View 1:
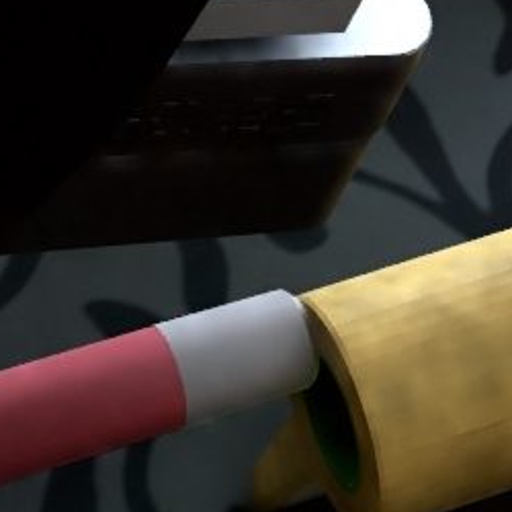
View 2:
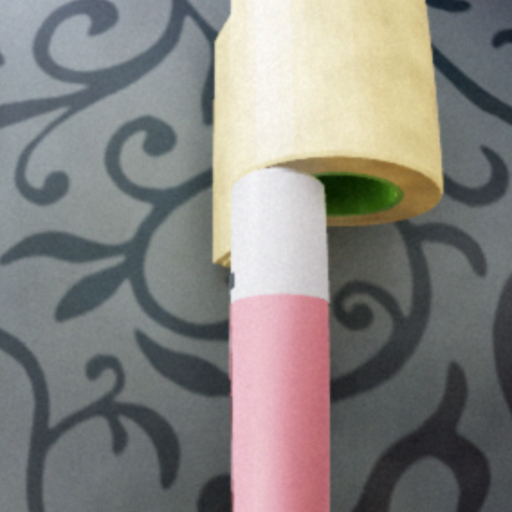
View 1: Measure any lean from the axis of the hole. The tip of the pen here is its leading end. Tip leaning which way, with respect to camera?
Away from the camera.
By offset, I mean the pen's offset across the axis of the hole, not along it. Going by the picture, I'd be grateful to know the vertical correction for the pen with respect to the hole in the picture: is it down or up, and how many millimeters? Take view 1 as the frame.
Down, 9.4 mm
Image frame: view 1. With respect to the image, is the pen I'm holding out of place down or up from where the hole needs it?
up
